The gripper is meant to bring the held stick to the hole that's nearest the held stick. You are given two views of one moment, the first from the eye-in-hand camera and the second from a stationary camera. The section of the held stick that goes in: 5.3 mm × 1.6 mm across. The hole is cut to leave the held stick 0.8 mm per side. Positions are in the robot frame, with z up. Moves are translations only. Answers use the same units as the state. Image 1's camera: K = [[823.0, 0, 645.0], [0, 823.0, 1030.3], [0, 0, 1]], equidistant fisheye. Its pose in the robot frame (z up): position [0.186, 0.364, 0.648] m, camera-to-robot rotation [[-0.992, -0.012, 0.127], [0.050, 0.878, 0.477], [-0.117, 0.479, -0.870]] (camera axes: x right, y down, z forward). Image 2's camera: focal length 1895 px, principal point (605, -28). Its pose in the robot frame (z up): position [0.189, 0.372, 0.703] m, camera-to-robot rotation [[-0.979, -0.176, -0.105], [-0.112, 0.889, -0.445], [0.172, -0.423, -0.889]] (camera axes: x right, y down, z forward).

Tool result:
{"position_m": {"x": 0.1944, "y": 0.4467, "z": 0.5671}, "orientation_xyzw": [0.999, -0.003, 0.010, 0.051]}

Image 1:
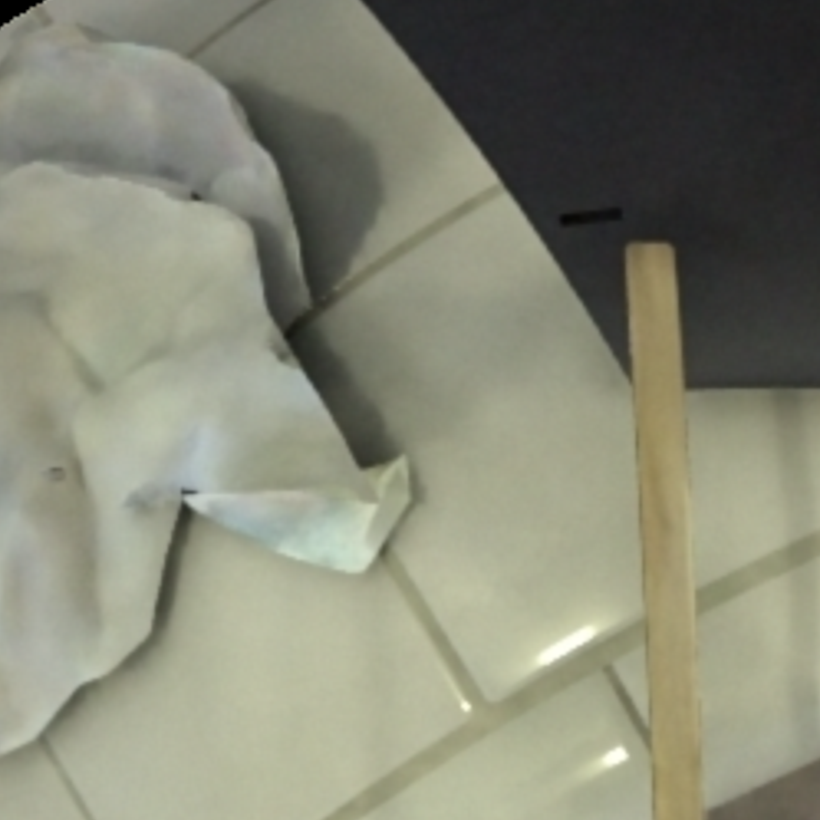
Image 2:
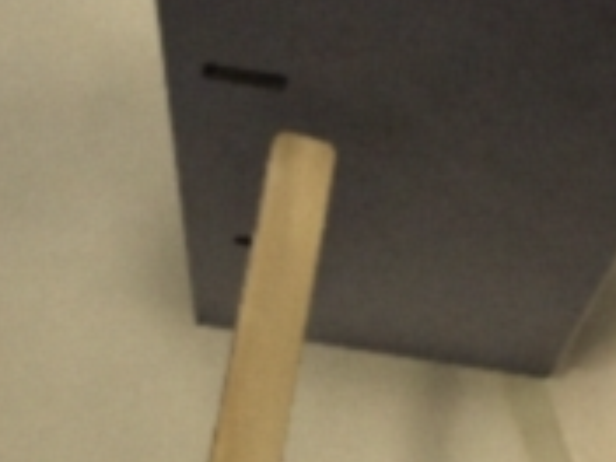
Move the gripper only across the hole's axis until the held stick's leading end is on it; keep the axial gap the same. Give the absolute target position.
{"x": 0.2001, "y": 0.4467, "z": 0.5687}
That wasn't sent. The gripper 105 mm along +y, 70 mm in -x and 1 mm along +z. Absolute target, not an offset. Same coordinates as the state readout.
{"x": 0.1244, "y": 0.5517, "z": 0.5681}
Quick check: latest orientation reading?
[0.999, -0.003, 0.010, 0.051]
